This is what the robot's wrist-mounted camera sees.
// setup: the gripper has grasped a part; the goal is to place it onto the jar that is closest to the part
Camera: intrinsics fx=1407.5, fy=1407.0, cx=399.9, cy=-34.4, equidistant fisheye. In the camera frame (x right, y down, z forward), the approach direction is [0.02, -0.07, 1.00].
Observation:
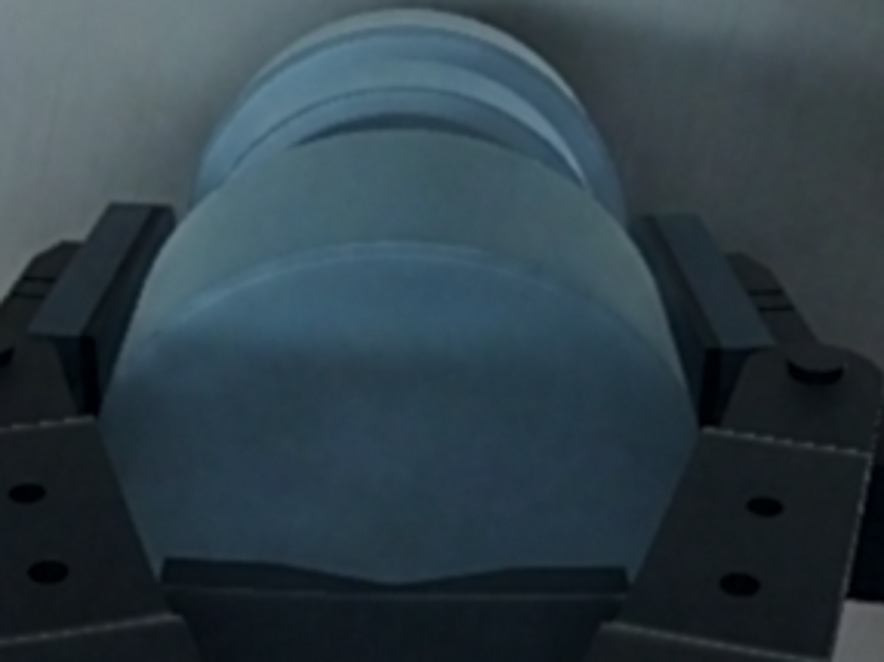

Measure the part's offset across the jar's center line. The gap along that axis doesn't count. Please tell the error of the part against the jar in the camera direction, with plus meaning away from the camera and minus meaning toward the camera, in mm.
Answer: +6.0 mm

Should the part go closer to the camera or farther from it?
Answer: Closer

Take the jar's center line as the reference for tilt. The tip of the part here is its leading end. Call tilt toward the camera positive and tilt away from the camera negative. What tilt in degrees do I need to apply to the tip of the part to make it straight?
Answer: -12°

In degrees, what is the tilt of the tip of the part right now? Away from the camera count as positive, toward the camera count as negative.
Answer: -12°
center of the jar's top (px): [402, 296]
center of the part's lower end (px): [400, 373]
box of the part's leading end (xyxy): [133, 129, 665, 573]
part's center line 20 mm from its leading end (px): [397, 497]
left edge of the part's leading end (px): [133, 356]
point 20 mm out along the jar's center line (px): [397, 363]
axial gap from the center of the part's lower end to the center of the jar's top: 6.8 mm
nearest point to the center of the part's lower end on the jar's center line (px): [400, 316]
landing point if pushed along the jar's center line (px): [401, 350]
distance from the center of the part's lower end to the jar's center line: 6.0 mm
